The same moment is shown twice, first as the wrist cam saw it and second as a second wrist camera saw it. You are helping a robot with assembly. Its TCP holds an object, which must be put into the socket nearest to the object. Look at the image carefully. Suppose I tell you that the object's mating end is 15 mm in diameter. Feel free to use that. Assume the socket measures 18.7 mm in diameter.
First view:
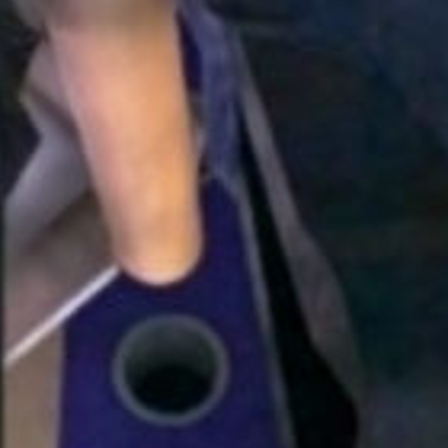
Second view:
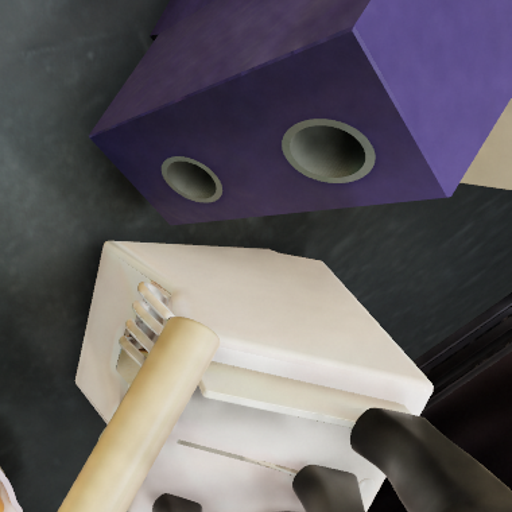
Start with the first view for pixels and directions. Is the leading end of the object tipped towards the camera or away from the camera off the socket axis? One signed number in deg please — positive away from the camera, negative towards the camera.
1.7
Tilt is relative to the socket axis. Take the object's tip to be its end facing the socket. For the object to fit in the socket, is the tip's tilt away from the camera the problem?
Yes
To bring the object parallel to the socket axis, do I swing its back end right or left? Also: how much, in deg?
3.0 degrees right
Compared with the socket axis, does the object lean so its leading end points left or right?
Right
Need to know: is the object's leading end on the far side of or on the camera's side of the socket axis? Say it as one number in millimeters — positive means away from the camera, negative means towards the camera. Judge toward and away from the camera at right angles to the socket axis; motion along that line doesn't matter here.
7
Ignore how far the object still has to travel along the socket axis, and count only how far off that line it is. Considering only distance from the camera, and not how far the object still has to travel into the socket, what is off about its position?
It is too far from the camera
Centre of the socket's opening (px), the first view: [170, 368]
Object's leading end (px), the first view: [159, 243]
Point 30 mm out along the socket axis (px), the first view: [168, 327]
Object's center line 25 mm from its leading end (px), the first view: [147, 196]
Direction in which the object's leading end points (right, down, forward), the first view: [0.03, 0.28, 0.96]
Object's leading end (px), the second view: [195, 329]
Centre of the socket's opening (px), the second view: [326, 152]
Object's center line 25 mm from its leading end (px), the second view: [150, 409]
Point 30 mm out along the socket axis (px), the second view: [267, 244]
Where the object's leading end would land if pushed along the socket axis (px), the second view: [304, 160]
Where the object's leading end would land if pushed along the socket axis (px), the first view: [165, 335]
